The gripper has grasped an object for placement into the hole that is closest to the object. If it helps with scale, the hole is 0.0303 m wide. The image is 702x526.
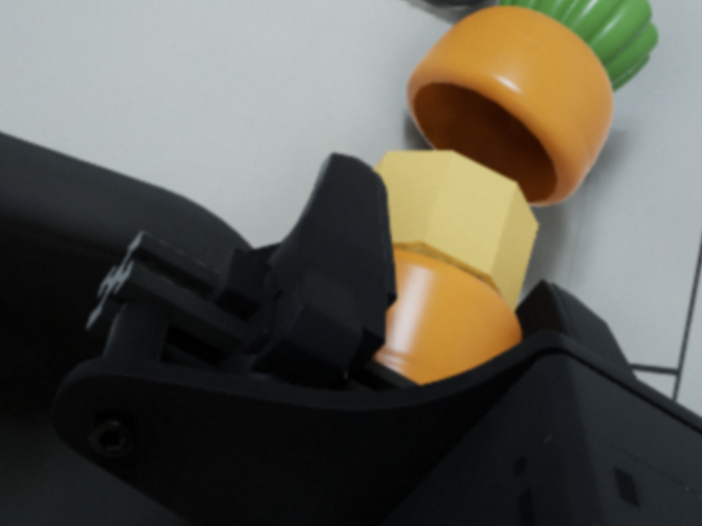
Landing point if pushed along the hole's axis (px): [493, 144]
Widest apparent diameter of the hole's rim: 171 px
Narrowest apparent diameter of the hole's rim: 77 px
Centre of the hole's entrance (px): [483, 143]
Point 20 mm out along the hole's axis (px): [421, 226]
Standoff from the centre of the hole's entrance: 14.0 mm
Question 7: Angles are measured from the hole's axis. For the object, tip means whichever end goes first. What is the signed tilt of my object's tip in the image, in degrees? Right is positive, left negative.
-16°
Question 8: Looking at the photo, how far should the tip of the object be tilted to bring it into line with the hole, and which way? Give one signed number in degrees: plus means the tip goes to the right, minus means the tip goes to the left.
16°
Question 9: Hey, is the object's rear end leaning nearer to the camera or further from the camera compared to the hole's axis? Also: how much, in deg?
Nearer, 9°
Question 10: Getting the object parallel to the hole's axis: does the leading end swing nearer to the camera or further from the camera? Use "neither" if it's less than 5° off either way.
Nearer
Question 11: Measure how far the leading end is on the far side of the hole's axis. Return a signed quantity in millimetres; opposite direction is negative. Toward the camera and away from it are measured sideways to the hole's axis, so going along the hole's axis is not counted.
-1.8
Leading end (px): [449, 202]
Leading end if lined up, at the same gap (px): [440, 200]
